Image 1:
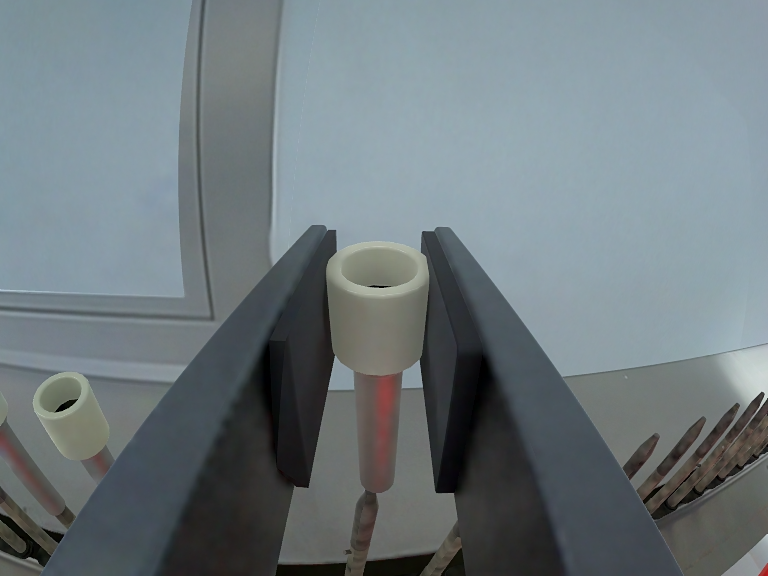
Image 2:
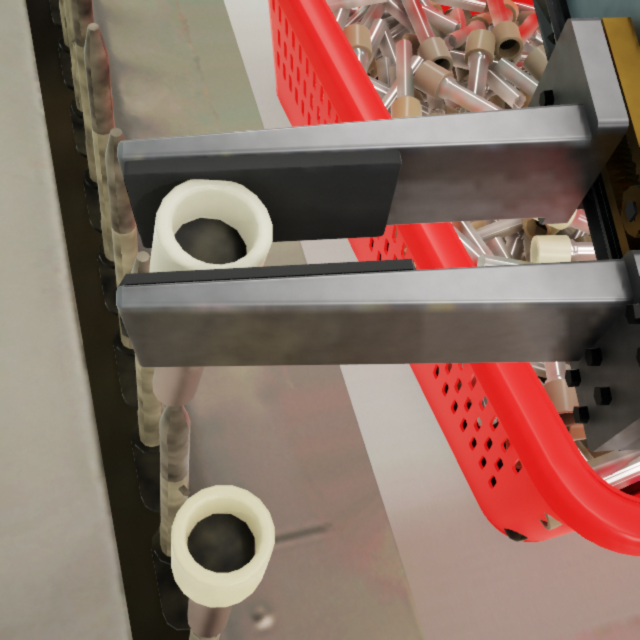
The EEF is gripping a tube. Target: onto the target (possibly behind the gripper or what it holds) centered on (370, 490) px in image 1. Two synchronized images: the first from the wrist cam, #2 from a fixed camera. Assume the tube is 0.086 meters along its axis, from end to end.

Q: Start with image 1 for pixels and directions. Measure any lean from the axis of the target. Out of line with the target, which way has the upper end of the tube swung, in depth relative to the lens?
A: Toward the lens
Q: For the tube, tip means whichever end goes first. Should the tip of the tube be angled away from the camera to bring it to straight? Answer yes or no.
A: no
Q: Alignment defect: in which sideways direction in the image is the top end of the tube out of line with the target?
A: Left
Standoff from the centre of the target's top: 9.2 mm
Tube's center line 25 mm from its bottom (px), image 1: [377, 440]
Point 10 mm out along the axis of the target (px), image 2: [175, 389]
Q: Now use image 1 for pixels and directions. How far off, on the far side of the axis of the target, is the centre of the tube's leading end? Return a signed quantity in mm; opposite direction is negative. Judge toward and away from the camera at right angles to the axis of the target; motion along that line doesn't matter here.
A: 0.3
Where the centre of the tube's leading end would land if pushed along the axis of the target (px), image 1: [374, 490]
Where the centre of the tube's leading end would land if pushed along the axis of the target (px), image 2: [174, 399]
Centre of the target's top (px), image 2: [175, 404]
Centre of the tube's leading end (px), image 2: [174, 385]
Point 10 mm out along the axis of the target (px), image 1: [373, 476]
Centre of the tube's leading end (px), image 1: [377, 478]
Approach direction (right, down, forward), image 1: [-0.12, 0.86, 0.49]
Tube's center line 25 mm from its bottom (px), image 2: [183, 351]
